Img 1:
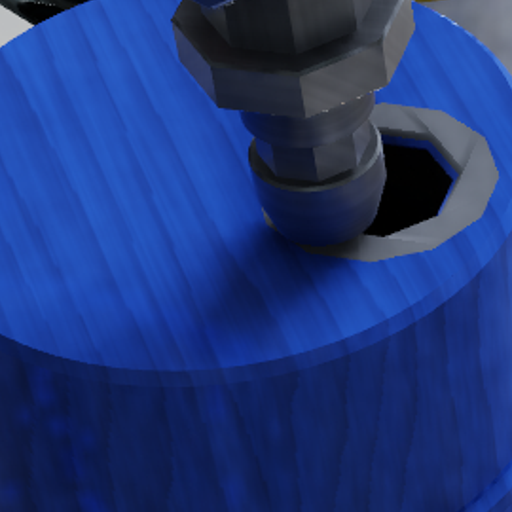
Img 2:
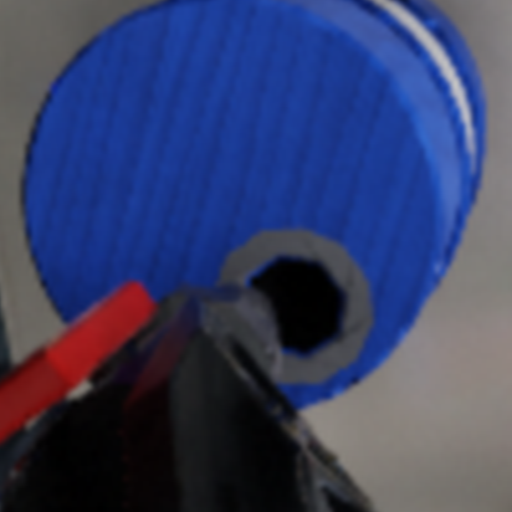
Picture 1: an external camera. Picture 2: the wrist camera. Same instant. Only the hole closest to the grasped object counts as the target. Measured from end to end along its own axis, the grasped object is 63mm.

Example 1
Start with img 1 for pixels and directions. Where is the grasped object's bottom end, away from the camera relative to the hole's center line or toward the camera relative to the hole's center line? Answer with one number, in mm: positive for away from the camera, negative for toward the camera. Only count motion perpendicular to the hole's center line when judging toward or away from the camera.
-4.9

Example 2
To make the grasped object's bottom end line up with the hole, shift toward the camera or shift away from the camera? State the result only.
away

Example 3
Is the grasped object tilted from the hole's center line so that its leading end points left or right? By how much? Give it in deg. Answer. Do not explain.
right, 0.8 degrees
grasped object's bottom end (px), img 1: (325, 213)
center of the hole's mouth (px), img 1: (377, 180)
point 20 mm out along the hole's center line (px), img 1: (354, 5)
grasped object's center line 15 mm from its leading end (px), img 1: (303, 83)
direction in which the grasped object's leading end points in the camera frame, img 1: [0.05, 0.69, 0.73]
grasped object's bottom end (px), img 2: (242, 318)
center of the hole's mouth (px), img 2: (292, 307)
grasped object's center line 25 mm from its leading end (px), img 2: (192, 375)
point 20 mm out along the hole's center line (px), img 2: (260, 351)
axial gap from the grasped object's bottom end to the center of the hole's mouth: 1.0 mm
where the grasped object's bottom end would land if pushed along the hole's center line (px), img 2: (243, 316)
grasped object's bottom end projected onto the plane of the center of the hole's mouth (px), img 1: (326, 221)
